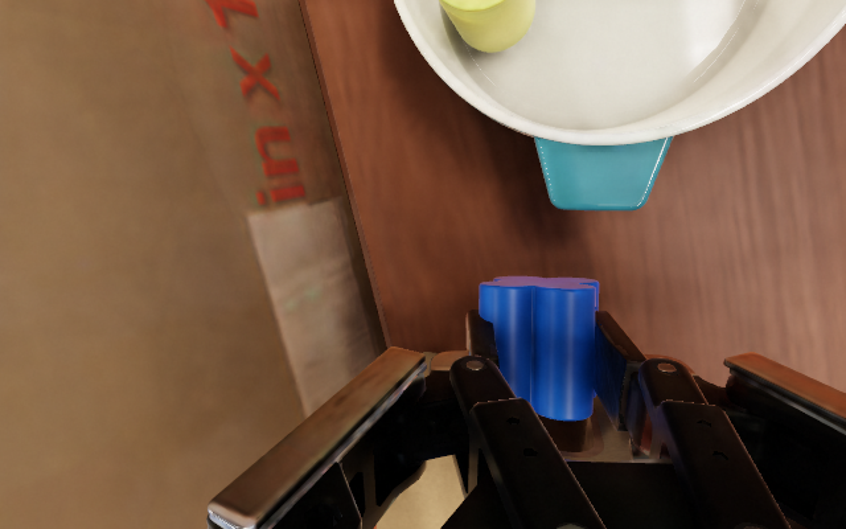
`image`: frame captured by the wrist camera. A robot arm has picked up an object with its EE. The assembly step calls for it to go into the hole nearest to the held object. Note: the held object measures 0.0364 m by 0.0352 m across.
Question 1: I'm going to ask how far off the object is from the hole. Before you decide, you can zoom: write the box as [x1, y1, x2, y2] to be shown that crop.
[390, 220, 690, 520]
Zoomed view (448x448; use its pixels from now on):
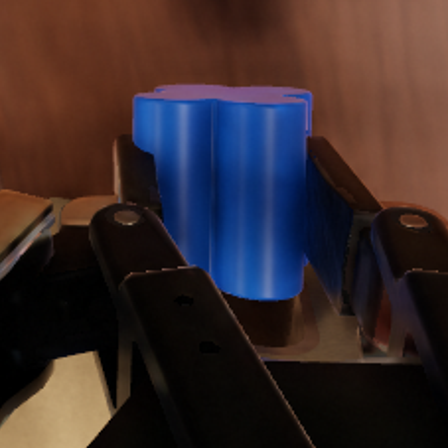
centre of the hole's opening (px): [218, 295]
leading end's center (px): [221, 267]
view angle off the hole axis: 60.9°
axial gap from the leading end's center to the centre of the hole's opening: 8.0 mm
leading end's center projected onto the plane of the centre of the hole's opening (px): [217, 298]
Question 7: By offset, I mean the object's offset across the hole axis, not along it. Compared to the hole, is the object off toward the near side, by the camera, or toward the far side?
Toward the near side, 1.7 mm.
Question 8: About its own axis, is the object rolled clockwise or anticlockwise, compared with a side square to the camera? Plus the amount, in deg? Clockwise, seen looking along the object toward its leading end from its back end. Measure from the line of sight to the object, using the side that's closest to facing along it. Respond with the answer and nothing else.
clockwise, 8.6°
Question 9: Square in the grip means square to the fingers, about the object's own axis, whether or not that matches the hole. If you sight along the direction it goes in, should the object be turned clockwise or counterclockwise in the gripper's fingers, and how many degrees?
Counterclockwise, 19.4 degrees
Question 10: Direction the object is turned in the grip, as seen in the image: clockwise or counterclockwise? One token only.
clockwise
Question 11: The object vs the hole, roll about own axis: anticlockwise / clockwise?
clockwise
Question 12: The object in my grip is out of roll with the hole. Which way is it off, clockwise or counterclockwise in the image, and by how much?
Clockwise, by 10.9°.
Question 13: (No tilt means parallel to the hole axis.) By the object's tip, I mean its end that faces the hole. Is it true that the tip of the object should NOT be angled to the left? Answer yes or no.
no
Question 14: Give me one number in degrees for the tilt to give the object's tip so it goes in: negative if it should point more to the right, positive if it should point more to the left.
+5.4°
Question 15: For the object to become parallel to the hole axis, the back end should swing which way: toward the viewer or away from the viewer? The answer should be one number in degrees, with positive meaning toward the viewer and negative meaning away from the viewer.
7.9
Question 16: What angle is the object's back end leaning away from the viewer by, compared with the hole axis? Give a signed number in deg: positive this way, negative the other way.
7.9
